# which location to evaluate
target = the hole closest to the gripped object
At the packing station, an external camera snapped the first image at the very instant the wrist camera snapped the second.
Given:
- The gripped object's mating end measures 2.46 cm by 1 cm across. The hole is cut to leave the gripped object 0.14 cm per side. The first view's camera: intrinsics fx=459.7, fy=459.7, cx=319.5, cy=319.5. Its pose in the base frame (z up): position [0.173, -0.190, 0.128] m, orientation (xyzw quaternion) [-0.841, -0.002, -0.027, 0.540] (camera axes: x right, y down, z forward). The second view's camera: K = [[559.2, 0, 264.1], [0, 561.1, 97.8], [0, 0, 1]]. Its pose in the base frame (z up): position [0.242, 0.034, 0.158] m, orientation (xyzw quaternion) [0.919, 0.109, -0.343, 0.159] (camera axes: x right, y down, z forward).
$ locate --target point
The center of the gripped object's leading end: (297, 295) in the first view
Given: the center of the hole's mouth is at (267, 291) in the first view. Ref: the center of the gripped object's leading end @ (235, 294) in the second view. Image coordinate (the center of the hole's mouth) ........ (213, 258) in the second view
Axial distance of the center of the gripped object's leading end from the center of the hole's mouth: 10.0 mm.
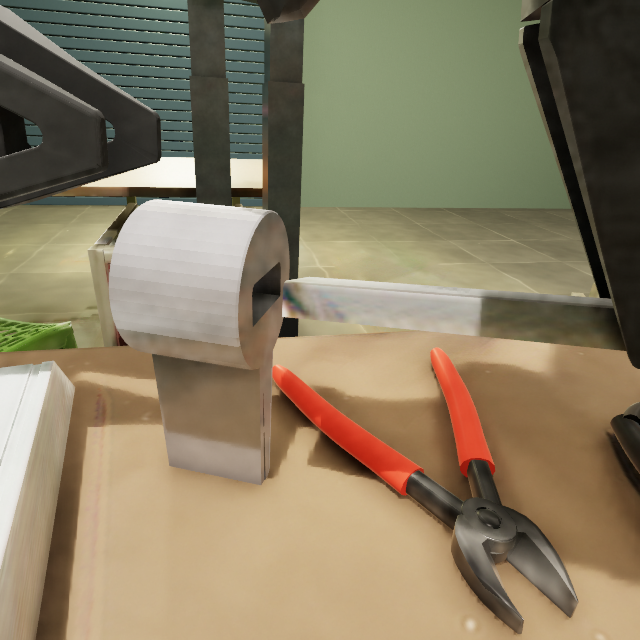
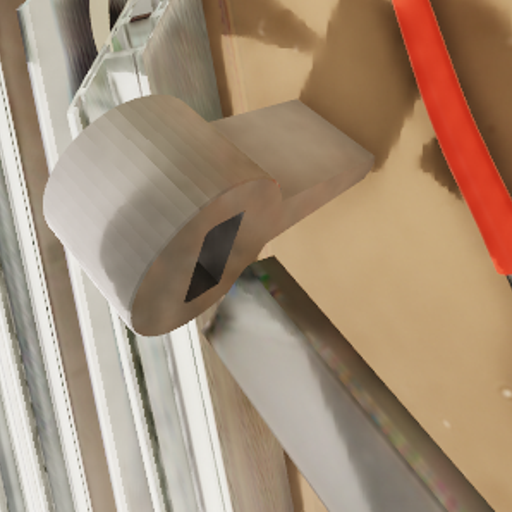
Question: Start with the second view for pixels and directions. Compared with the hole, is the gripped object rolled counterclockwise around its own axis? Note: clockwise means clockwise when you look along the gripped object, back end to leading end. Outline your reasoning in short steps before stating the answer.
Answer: Across its leading end, its midline runs from (212, 328) to (260, 258)
Matched to the hole, that would run from (221, 323) to (251, 262)
So it's rolled about 14° clockwise
Final answer: No
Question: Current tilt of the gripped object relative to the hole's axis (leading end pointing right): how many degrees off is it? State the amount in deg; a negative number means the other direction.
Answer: 5
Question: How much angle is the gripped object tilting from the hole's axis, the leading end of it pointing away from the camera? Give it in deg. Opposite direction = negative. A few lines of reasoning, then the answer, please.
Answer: If it were straight, the gripped object would be seen about 71° from end-on
It's seen about 72° from end-on
Its back end leans 72 - 71 = 1° farther from the camera, so its leading end points closer to the camera
Final answer: -1
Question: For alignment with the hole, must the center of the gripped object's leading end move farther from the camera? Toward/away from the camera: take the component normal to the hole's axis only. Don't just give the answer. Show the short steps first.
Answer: The second view: leading end at (235, 294), hole at (213, 258)
The first view: leading end at (297, 295), hole at (267, 291)
Let g be the gap along the axis, d the offset away from the second view's camera, and s the offset to the right in the second view
s ≈ -2.0 mm
In the second view it looks 9.7 mm out along the axis: 0.92 g + 0.38 d = 9.7
In the first view it looks -0.1 mm across the axis (down is positive): 0.86 d + 0.51 s = -0.1
Solving: g = 10.1 mm, d = 1.1 mm
Final answer: No
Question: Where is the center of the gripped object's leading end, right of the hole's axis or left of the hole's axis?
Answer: Left
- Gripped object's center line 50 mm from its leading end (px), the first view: (469, 309)
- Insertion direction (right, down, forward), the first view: [-0.97, -0.13, 0.18]
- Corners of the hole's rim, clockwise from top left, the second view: (206, 230), (245, 210), (218, 283), (182, 306)
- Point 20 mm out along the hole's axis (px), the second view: (269, 316)
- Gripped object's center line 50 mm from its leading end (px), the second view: (389, 491)
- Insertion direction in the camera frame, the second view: [-0.69, -0.53, 0.49]
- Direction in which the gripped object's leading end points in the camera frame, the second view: [-0.63, -0.59, 0.50]
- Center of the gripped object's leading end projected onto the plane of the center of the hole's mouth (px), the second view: (208, 266)
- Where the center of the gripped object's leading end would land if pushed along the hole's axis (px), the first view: (265, 290)
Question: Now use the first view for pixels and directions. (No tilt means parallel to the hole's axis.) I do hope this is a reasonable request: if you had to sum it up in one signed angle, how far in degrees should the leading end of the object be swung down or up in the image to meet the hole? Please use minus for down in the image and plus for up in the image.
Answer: +2°
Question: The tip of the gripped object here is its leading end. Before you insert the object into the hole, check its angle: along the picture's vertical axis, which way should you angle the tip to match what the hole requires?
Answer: Up
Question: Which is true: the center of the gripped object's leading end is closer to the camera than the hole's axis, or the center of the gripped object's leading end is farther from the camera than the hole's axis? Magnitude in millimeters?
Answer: Closer, 2.2 mm
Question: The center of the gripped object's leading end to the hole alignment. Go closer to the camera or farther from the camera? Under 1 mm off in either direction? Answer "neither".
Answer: Farther
